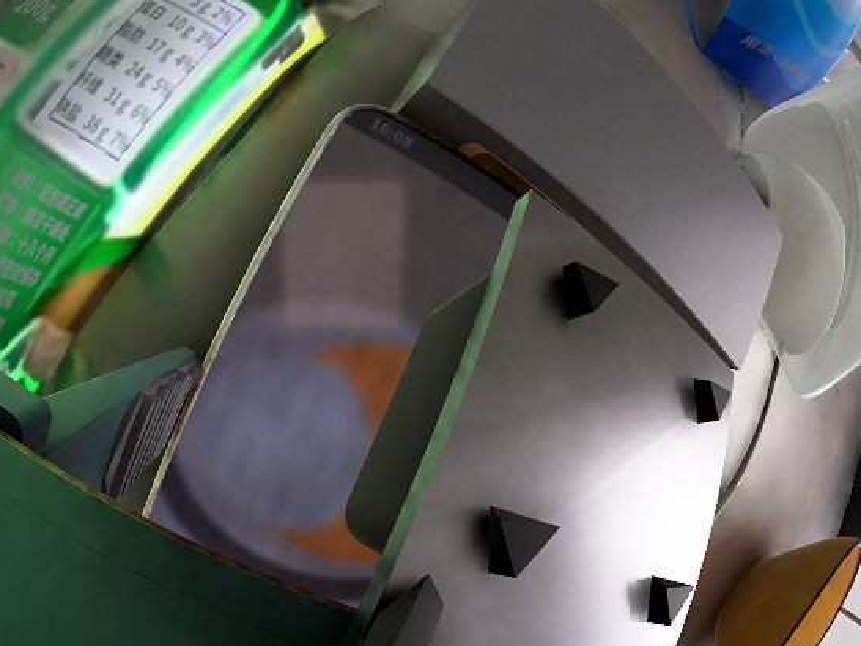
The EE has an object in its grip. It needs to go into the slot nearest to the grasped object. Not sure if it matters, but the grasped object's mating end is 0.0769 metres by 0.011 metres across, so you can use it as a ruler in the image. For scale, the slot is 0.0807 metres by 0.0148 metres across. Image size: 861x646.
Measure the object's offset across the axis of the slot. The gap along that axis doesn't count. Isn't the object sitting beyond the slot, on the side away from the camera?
No
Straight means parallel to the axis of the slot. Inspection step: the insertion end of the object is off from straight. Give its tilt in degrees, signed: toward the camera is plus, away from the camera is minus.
6°
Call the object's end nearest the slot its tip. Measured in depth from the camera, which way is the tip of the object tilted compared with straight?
Toward the camera
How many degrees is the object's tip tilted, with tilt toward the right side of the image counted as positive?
2°
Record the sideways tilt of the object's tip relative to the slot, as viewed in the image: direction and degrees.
Right, 2°
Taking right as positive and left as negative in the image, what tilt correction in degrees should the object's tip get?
-2°
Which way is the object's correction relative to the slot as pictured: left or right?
Right
